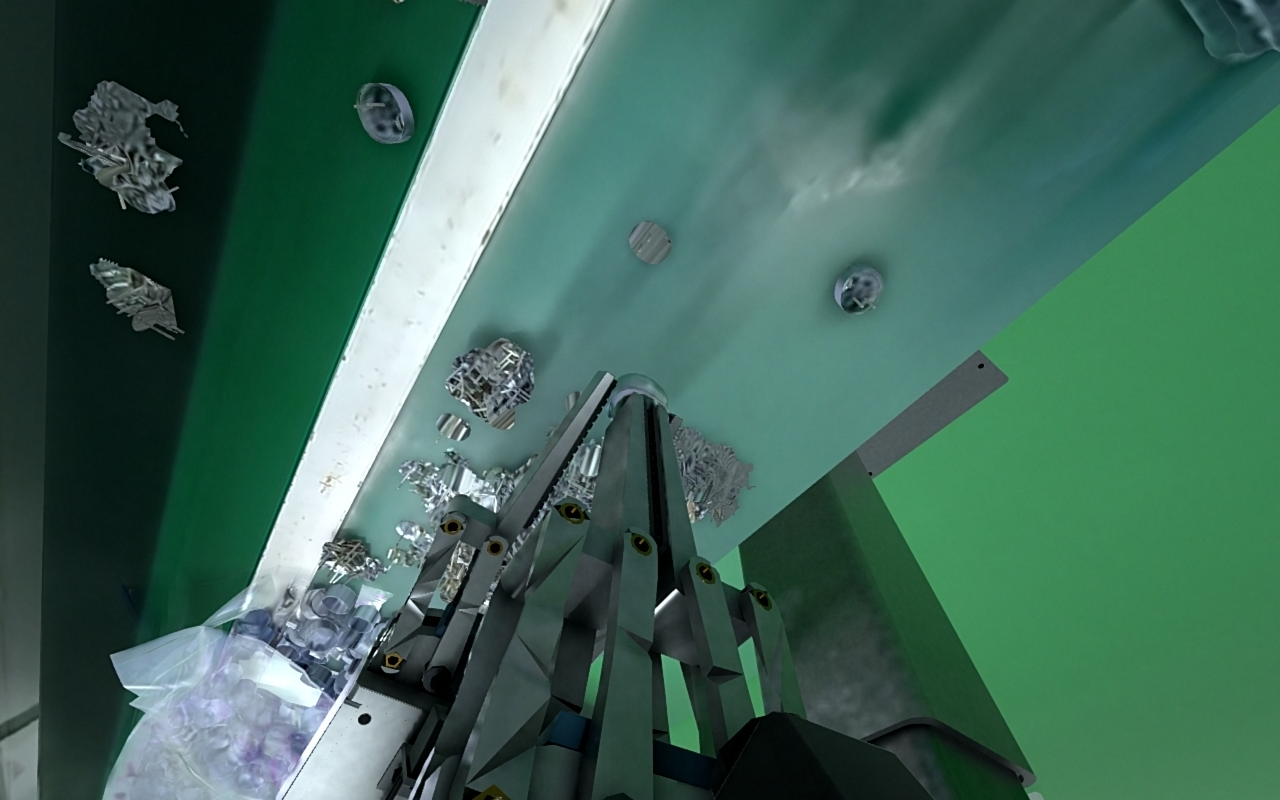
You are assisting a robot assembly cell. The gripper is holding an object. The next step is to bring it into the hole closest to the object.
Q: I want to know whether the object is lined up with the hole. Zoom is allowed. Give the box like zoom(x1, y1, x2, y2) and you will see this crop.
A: zoom(580, 370, 690, 480)
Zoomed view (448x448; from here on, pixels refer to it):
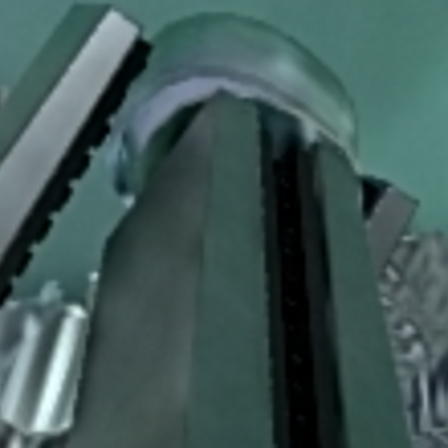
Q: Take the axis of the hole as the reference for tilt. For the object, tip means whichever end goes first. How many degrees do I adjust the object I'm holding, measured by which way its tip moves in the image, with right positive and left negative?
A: 4°
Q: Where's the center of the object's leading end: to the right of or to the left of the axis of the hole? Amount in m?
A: 0.0021 m right
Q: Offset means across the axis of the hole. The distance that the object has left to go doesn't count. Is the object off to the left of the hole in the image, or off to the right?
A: It's off to the right.
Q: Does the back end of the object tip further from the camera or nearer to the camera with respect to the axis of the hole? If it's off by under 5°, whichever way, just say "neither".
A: neither
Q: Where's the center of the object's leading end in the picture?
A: (249, 183)
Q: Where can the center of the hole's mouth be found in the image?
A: (230, 173)
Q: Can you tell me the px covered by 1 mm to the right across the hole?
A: 9.5
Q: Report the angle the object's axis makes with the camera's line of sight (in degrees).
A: 32
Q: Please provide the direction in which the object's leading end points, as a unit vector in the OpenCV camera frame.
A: [-0.02, -0.50, 0.87]
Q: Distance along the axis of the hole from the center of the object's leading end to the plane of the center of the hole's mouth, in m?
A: 0.0017 m
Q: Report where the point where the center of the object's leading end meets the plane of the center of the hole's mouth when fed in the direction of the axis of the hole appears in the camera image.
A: (250, 174)
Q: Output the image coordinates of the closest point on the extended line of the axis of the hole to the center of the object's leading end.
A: (229, 181)
